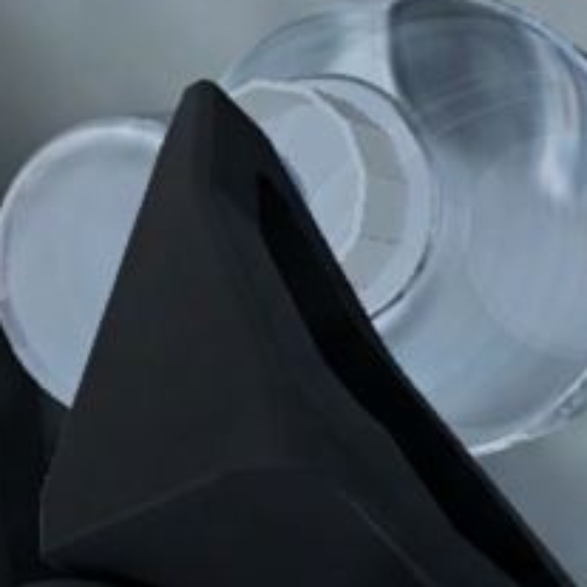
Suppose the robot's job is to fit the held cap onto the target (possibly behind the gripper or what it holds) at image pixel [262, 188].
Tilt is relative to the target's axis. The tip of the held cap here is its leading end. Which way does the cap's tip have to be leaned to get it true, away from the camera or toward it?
Toward
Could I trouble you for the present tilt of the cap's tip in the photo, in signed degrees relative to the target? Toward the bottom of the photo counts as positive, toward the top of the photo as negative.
-6°
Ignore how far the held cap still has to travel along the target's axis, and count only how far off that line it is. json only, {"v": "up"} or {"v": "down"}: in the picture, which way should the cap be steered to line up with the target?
{"v": "up"}
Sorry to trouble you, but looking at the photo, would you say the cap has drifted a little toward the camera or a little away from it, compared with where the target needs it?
toward
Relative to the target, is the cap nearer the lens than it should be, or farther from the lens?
Nearer
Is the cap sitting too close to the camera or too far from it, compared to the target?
Too close
